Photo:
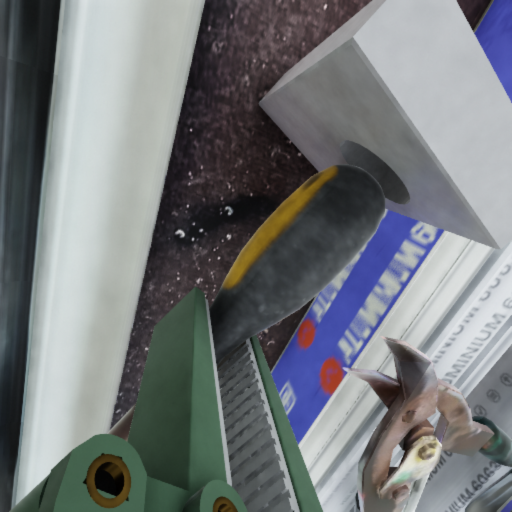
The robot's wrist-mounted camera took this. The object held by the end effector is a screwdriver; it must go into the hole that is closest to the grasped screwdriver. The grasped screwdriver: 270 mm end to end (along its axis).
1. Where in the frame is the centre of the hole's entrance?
[372, 173]
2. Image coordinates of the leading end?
[368, 178]
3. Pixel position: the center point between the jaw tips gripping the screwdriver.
[207, 334]
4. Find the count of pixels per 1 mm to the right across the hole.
2.9
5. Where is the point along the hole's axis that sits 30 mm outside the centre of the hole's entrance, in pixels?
[310, 236]
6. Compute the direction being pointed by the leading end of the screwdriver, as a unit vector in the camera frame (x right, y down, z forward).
[0.69, -0.72, -0.05]
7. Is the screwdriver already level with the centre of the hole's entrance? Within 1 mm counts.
yes
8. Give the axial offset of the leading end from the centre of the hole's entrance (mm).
0.7 mm
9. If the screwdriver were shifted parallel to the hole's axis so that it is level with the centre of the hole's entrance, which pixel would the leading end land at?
[369, 176]
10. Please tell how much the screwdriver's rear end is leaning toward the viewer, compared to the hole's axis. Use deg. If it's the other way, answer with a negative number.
5
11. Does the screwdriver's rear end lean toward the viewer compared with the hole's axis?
yes
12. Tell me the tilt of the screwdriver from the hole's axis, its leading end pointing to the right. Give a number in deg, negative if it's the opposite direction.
-1
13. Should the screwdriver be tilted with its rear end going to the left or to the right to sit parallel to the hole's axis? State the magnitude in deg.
left, 1°
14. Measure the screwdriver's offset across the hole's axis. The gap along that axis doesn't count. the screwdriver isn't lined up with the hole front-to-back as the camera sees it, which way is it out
back, away from the camera
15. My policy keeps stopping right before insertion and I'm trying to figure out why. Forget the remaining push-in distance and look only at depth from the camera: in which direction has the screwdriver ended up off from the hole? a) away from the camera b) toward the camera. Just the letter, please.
a
